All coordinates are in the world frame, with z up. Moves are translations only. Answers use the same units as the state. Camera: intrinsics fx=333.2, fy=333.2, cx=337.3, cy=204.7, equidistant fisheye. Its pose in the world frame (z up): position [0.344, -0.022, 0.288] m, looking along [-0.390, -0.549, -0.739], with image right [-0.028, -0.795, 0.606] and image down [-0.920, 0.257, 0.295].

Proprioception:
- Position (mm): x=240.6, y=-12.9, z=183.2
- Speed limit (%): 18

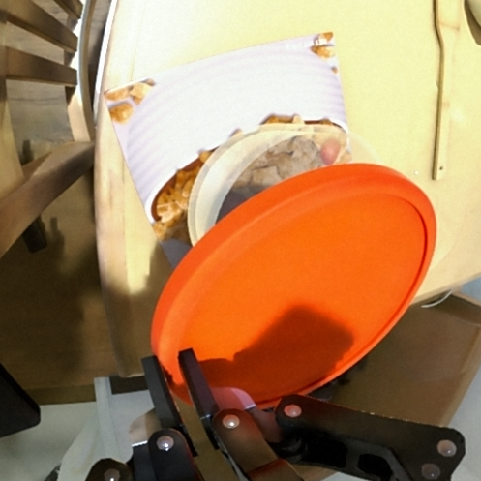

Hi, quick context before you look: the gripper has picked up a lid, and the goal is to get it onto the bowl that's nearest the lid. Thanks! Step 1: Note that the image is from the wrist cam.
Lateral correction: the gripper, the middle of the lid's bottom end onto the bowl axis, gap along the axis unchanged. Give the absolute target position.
x=245.2, y=-51.0, z=183.2
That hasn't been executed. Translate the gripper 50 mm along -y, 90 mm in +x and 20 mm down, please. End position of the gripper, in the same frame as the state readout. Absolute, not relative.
x=330.6, y=-62.9, z=163.2
